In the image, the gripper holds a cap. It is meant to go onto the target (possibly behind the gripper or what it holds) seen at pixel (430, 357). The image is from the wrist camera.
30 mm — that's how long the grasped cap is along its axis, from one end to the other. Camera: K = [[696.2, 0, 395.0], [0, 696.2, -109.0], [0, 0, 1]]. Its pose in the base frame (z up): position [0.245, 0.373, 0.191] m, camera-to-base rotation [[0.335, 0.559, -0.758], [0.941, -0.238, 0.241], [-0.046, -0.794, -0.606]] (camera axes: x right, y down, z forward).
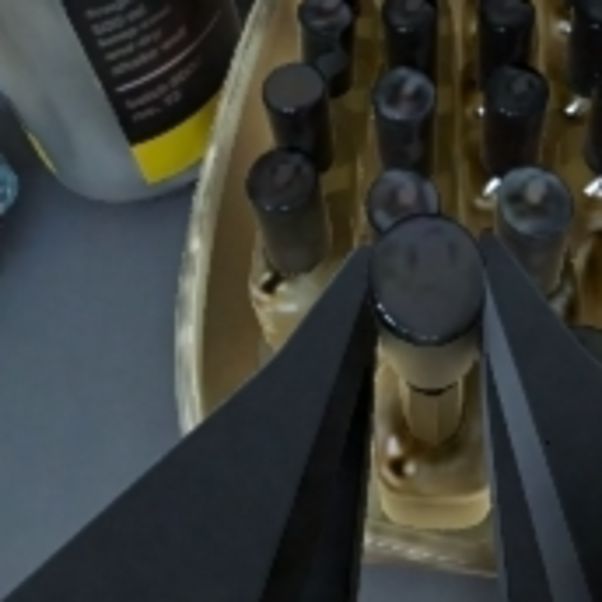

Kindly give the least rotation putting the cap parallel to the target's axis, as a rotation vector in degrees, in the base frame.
[-3, -8, 0]
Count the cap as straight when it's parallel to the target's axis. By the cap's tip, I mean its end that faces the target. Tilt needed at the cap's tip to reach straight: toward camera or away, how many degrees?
Toward, 8°
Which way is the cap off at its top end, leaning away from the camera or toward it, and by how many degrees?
Toward the camera, 8°
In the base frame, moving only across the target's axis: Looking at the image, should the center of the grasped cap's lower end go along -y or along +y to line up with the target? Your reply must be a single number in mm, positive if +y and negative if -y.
+0.8
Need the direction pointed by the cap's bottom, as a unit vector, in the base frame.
[-0.14, 0.05, -0.99]
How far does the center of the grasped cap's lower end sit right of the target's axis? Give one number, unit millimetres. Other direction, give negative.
+0.1
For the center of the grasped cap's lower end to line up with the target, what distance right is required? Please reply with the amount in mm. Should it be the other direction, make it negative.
-0.1
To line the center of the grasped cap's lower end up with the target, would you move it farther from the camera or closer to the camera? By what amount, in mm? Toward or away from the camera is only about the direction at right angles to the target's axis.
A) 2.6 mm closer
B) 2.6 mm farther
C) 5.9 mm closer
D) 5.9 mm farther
B
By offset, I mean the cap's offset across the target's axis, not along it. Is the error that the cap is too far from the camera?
No
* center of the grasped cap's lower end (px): (430, 330)
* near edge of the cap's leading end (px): (432, 391)
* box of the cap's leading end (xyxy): [380, 275, 480, 391]
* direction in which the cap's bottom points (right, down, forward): [0.05, 0.70, 0.71]
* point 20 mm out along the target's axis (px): (428, 309)
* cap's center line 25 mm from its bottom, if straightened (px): (427, 254)
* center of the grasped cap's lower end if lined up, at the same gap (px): (428, 312)
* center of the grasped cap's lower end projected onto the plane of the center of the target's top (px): (431, 375)
